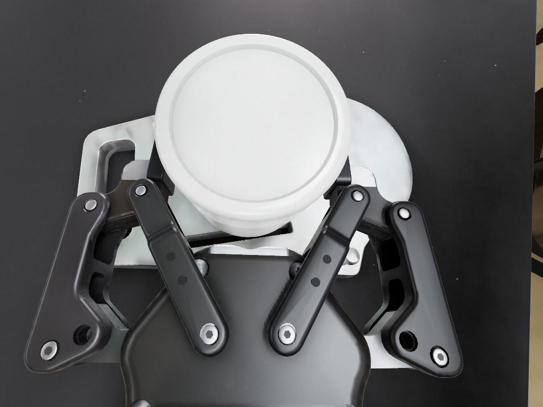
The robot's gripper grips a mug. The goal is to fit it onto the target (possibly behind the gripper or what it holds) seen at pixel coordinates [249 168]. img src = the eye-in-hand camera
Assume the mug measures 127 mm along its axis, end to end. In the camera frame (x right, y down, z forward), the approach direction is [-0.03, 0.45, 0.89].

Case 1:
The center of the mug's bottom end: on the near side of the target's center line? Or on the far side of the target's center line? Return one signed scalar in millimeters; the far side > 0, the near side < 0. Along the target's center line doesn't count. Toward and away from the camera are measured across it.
-18.5
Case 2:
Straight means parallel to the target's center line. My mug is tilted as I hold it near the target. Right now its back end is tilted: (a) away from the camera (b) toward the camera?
b
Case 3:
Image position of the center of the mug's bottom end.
(248, 178)
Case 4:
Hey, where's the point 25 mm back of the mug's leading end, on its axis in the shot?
(249, 172)
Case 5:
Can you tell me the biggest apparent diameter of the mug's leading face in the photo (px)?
112
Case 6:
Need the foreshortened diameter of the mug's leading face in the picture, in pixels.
110
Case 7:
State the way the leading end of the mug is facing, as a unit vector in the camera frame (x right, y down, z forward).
[-0.04, 0.24, 0.97]
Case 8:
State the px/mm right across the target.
1.2
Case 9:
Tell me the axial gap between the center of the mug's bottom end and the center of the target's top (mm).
21.7
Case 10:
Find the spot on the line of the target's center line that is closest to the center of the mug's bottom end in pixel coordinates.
(250, 156)
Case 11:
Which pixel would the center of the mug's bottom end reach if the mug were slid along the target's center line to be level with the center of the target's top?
(248, 188)
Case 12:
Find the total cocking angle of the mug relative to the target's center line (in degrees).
13.0
